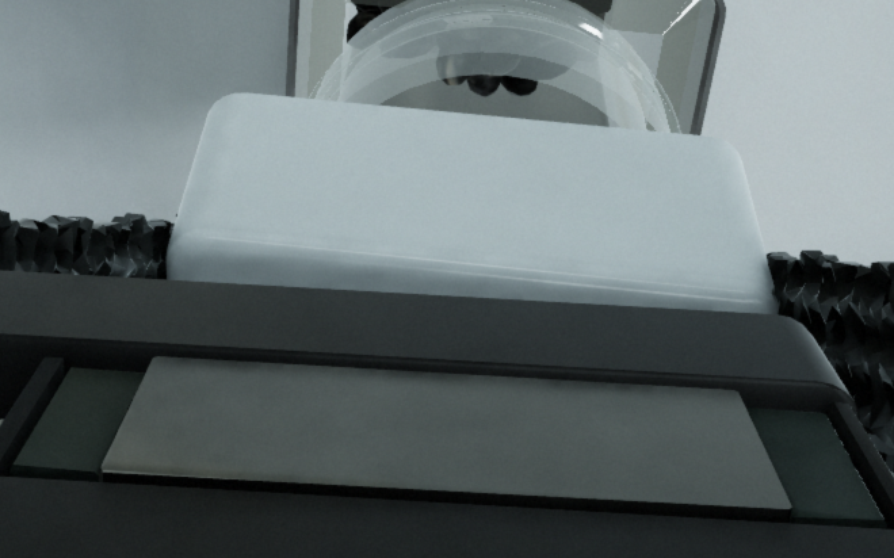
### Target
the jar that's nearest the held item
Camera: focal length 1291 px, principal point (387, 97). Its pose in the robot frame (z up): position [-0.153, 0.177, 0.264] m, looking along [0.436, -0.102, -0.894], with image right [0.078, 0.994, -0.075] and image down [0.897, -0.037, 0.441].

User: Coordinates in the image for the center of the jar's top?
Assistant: (485, 235)
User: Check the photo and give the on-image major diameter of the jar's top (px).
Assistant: 401 px
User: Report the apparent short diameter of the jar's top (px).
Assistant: 335 px
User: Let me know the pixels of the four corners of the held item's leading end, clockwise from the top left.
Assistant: (206, 87), (750, 138), (648, 487), (211, 444)
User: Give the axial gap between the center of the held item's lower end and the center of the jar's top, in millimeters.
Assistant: 12.1 mm
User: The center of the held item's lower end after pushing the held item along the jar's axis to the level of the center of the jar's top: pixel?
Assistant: (453, 254)
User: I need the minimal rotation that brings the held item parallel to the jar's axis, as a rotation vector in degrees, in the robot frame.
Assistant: [0, -9, 0]
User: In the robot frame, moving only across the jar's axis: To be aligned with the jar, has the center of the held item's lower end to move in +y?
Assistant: yes
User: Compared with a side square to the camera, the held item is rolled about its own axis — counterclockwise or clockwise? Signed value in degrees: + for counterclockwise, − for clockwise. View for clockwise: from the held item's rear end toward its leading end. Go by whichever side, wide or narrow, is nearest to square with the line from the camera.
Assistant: -4
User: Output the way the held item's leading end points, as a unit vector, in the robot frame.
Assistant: [-0.16, 0.00, -0.99]
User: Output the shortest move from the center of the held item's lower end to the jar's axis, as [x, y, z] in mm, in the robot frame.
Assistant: [-2.8, 4.2, 0.0]
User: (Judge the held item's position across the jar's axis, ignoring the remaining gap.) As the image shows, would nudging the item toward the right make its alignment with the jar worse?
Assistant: No
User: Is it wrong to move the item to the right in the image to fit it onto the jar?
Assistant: No
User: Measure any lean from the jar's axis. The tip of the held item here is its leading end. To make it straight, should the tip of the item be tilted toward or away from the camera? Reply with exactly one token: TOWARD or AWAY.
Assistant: AWAY
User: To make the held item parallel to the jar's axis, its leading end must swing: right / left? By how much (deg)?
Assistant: right, 1°
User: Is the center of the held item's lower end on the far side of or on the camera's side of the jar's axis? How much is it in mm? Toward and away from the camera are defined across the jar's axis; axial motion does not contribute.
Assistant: far side, 3.1 mm
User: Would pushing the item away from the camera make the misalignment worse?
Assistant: Yes
